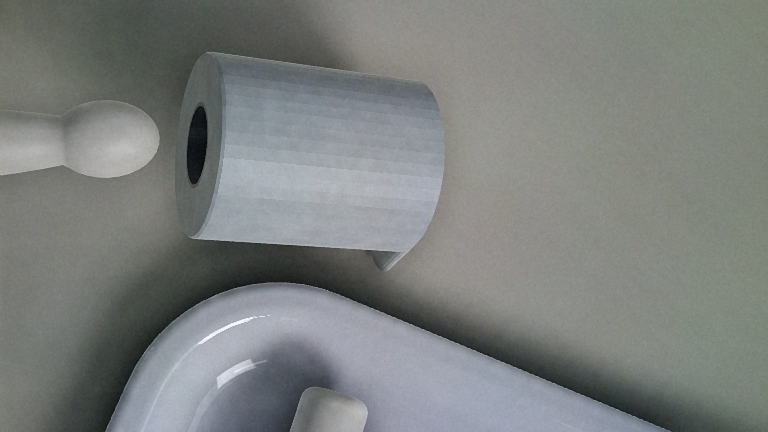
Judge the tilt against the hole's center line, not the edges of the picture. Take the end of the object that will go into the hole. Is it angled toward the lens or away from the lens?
Toward the lens
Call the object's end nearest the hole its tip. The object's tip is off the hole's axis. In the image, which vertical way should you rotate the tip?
Down
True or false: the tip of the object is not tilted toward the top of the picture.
False
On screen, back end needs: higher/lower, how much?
Higher, 8°
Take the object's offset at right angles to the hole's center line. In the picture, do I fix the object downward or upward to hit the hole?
Fix it downward in the picture.
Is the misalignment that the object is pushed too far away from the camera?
No
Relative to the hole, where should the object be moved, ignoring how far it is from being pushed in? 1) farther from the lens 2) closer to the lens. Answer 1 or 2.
1
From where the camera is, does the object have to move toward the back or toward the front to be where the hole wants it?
back
